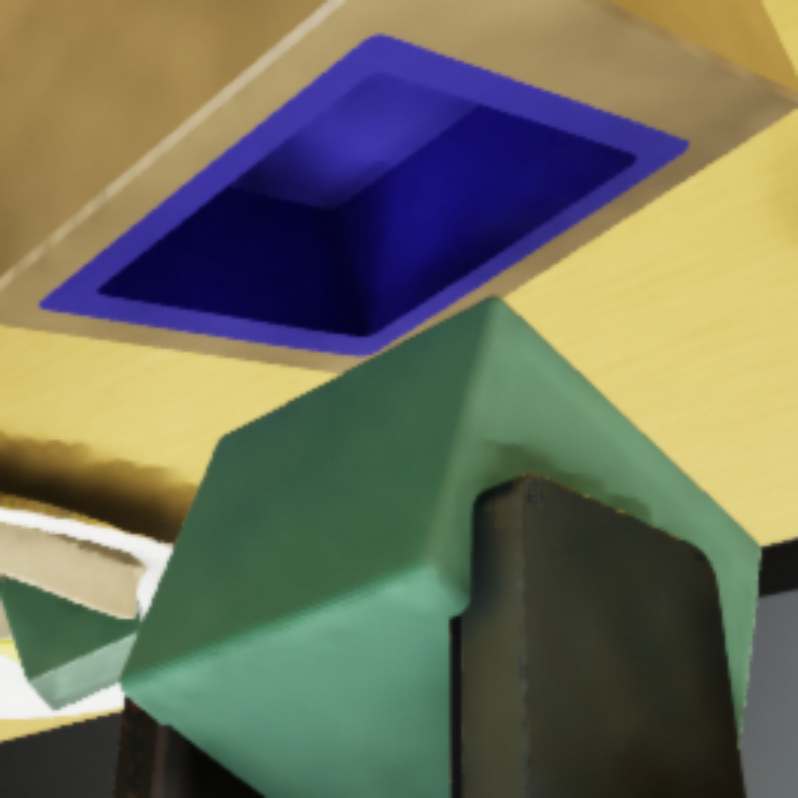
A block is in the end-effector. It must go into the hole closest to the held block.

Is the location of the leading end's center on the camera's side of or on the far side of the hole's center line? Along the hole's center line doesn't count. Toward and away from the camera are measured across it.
far side

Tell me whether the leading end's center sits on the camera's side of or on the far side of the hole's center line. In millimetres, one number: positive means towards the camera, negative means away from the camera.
-7

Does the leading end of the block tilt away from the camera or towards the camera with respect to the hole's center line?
away

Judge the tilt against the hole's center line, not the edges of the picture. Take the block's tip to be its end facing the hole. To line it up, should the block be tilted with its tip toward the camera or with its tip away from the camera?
Tilt it 25.8° with its tip toward the camera.

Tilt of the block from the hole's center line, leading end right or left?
right

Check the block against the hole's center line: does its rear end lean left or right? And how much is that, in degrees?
25.3° left
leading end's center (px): (480, 480)
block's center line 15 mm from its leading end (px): (441, 628)
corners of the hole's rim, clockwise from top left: (91, 293), (381, 63), (643, 158), (369, 340)
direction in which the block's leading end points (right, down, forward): [0.24, -0.60, 0.76]
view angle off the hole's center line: 63.0°
